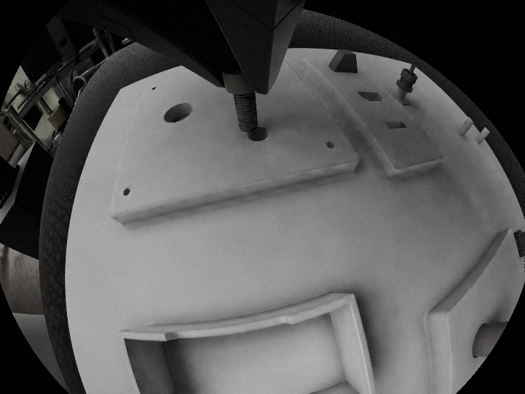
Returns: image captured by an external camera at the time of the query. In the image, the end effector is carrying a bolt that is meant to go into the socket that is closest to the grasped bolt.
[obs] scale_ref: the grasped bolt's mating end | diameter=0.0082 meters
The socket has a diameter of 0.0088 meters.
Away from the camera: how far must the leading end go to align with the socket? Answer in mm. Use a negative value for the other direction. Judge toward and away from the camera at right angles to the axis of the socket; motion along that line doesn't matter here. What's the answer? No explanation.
-2.6
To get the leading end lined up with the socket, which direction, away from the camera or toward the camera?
Toward
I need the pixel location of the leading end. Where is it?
[248, 125]
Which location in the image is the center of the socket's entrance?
[257, 133]
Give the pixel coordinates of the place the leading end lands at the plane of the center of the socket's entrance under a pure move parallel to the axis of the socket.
[248, 130]
